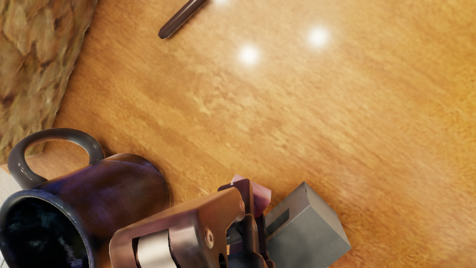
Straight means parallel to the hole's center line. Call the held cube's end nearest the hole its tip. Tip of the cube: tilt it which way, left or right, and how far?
13° to the left
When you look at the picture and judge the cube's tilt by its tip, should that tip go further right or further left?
The tip should go further left.
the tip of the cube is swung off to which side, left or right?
right
